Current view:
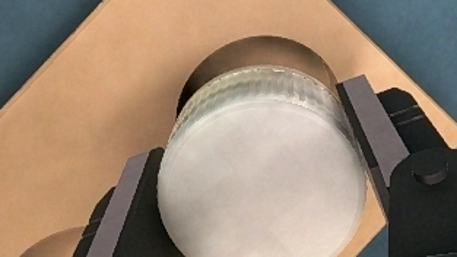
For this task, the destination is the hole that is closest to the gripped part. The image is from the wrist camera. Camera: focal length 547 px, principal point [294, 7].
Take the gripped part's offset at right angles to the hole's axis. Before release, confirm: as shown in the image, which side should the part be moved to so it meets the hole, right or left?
Right
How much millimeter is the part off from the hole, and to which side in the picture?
2.5 mm to the left
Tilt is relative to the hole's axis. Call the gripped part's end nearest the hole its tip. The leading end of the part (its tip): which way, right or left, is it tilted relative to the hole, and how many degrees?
Right, 9°
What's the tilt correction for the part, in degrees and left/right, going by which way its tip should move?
9° left
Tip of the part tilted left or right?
Right
